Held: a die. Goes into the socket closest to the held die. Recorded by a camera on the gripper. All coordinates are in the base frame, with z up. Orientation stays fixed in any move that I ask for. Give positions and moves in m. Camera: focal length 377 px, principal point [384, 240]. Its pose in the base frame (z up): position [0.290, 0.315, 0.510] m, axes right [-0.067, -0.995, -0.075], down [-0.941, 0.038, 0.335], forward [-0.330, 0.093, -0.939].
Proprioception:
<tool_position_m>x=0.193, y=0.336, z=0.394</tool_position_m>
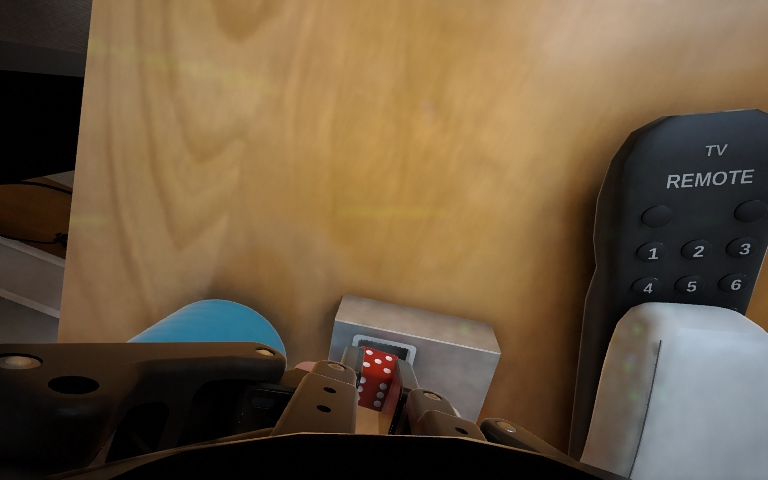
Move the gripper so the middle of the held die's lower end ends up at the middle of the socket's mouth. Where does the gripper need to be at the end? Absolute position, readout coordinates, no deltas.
x=0.190, y=0.335, z=0.391
